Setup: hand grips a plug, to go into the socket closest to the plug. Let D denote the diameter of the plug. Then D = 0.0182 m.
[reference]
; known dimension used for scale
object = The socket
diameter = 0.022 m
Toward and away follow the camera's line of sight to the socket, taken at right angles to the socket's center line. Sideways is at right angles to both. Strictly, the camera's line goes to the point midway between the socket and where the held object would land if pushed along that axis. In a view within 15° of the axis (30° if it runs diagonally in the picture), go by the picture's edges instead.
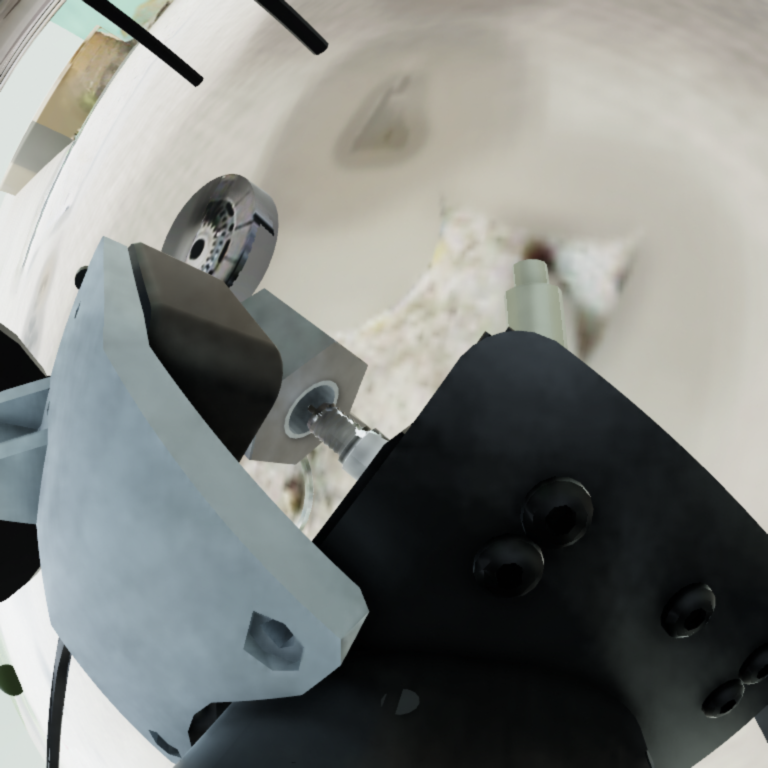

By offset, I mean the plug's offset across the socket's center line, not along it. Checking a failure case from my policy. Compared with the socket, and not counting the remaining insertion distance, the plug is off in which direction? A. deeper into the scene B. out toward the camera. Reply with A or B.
B

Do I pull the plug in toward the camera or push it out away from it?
Push it out away from the camera, 4 mm.

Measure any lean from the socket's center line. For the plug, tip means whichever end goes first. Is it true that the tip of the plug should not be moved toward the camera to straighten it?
Yes
